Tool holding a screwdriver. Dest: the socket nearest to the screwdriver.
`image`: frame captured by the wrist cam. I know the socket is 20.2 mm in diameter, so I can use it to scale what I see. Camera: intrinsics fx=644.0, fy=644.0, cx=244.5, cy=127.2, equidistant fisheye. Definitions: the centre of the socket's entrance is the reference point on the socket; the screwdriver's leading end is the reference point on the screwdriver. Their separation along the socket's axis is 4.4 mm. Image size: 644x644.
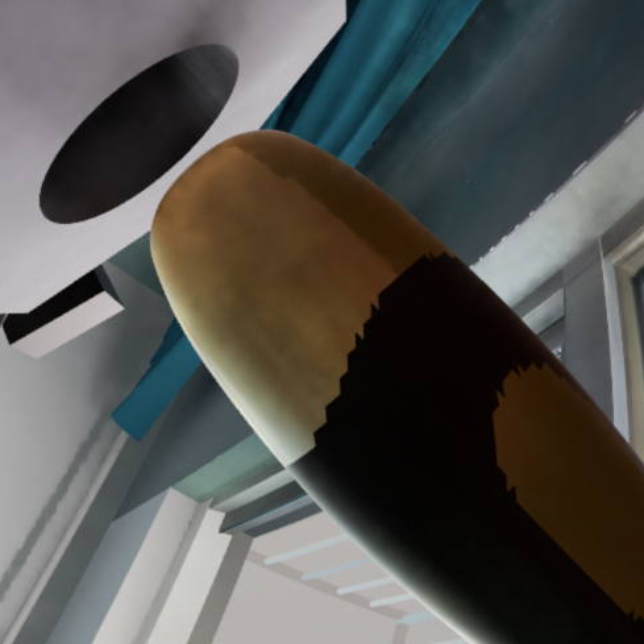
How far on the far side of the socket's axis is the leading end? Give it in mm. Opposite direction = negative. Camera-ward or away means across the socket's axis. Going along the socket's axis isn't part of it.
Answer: +3.7

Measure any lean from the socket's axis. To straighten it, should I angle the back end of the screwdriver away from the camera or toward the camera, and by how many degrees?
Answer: Away from the camera, 6.1 degrees

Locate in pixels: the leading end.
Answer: (203, 175)

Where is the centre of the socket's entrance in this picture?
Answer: (144, 139)

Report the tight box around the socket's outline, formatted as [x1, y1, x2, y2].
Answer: [40, 44, 238, 223]

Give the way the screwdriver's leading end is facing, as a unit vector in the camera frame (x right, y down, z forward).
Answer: [-0.64, -0.67, 0.38]

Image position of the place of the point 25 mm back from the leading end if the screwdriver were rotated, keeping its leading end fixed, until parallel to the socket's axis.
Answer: (409, 398)

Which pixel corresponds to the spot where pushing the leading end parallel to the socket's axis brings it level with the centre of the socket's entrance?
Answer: (170, 138)
